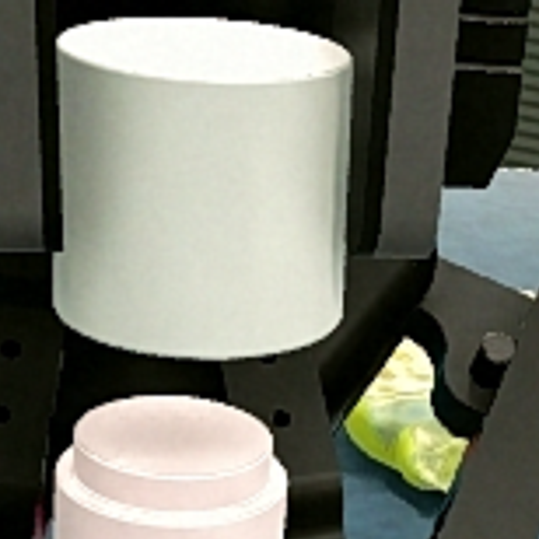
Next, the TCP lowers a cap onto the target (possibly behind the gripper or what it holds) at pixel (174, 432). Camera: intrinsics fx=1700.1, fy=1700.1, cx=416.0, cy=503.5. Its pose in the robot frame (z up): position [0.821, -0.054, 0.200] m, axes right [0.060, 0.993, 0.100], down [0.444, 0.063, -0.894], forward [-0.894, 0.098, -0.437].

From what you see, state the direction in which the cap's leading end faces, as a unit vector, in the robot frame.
[0.00, 0.02, -1.00]
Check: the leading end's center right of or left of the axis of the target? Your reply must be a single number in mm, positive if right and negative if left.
2
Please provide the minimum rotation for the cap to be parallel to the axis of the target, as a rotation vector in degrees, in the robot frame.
[-1, 0, 0]
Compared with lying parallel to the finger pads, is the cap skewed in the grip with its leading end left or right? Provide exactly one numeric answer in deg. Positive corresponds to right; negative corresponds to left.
0
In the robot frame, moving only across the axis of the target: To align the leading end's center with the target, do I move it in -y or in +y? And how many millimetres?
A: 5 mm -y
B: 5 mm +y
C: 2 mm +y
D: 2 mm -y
D
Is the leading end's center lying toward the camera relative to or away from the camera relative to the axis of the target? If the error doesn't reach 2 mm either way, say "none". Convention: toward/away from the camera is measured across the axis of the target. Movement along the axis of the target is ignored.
none
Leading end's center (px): (199, 307)
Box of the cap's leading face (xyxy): [53, 261, 342, 360]
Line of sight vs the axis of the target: 66°
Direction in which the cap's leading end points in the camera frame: [-0.08, 0.90, 0.44]
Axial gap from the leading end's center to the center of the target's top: 13 mm
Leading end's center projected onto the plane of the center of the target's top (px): (193, 437)
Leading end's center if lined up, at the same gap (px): (180, 302)
